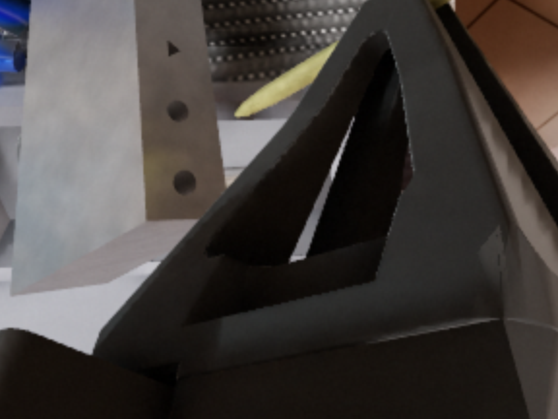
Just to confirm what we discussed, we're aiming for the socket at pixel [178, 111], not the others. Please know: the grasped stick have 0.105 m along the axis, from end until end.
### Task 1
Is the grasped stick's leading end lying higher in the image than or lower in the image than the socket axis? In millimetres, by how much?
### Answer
Lower, 8.2 mm

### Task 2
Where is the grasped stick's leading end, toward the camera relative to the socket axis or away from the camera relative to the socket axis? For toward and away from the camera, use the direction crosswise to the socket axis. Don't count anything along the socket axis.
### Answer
Away
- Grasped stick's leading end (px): (236,114)
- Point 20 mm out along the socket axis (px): (236,75)
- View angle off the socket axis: 49°
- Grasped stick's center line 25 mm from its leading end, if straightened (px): (314,69)
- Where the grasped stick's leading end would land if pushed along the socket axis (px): (199,136)
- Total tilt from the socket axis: 1°
